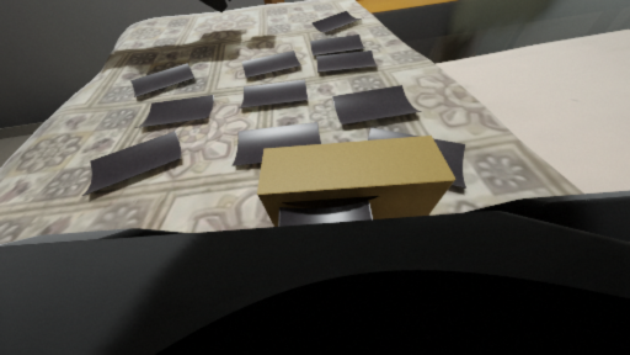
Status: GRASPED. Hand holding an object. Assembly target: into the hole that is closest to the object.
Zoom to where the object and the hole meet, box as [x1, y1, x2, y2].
[240, 120, 430, 310]
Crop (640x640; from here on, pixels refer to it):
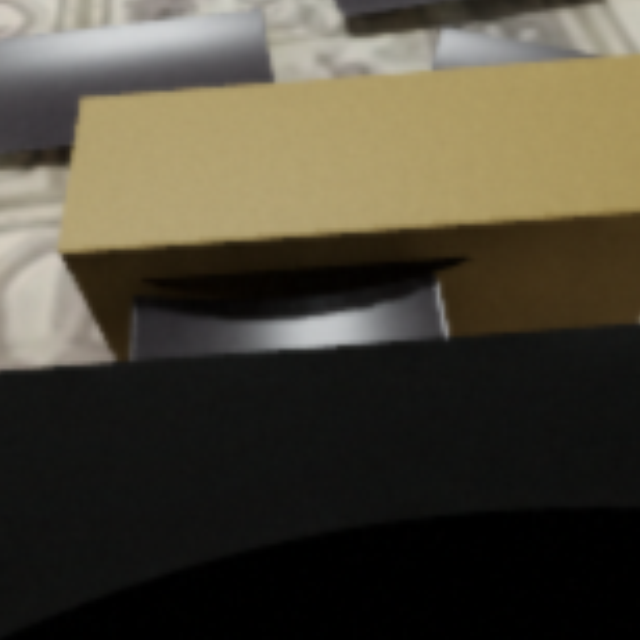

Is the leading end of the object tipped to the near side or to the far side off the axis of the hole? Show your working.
If it were straight, the object would be seen about 60° from end-on
It's seen about 68° from end-on
Its tail end leans 68 - 60 = 8° to the far side, so its leading end points to the near side
Answer: Near side

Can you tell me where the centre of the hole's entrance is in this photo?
(306, 284)

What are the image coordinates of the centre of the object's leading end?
(284, 291)

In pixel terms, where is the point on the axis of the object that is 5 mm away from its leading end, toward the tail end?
(286, 320)

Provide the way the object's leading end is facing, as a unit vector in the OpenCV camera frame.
[-0.05, -0.86, 0.50]

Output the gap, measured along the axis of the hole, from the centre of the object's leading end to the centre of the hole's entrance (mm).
1.0 mm

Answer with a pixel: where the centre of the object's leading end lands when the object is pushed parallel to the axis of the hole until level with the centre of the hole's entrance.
(283, 285)
